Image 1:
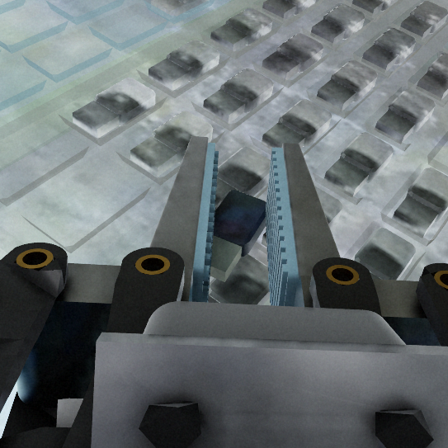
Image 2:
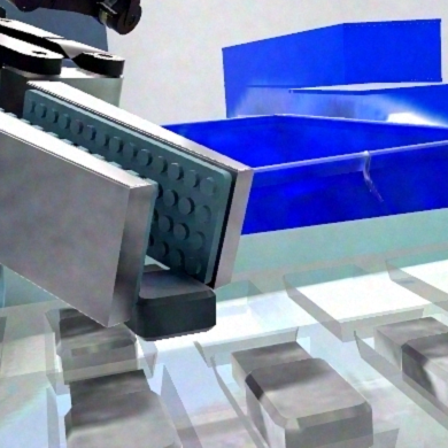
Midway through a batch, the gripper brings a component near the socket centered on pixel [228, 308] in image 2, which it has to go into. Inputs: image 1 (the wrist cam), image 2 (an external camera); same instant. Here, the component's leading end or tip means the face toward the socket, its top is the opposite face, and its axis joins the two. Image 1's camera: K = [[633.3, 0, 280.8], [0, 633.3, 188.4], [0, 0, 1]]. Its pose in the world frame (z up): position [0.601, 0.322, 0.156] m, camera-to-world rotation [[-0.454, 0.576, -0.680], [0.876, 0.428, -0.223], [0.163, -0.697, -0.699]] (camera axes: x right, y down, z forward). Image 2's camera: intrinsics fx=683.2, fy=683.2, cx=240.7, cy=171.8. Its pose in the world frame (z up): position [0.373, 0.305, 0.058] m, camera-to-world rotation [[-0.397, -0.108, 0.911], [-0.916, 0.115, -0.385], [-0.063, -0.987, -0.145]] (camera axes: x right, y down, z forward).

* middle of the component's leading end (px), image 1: (228, 241)
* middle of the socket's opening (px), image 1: (156, 245)
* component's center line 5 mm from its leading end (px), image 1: (229, 230)
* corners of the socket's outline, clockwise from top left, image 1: (87, 263), (170, 198), (218, 229), (139, 301)
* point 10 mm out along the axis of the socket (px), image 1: (156, 223)
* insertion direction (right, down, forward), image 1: [-0.16, 0.70, 0.70]
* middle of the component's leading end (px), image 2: (152, 314)
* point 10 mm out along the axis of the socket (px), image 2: (225, 262)
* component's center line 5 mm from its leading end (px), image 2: (152, 288)
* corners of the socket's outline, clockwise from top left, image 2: (167, 292), (248, 279), (302, 329), (201, 347)
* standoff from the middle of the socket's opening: 0.0055 m
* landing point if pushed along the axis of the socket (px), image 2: (155, 342)
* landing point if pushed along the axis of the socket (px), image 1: (226, 253)

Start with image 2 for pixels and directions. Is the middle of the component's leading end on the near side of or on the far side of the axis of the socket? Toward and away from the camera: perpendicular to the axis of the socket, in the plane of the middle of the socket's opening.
near side

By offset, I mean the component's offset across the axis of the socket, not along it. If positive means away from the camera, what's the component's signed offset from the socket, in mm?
-14.7 mm

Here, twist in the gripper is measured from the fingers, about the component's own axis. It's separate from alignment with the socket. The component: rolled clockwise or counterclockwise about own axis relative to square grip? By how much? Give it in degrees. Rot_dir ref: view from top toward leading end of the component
25° clockwise

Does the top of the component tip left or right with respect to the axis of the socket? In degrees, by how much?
3° right

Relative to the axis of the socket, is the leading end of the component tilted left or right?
left

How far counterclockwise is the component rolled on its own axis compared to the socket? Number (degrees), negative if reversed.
+11

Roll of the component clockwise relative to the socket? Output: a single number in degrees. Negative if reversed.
-11

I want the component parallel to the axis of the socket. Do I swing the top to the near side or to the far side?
near side

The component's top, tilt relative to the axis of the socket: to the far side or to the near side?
far side

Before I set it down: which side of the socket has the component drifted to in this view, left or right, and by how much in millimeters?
Left, 14.8 millimeters
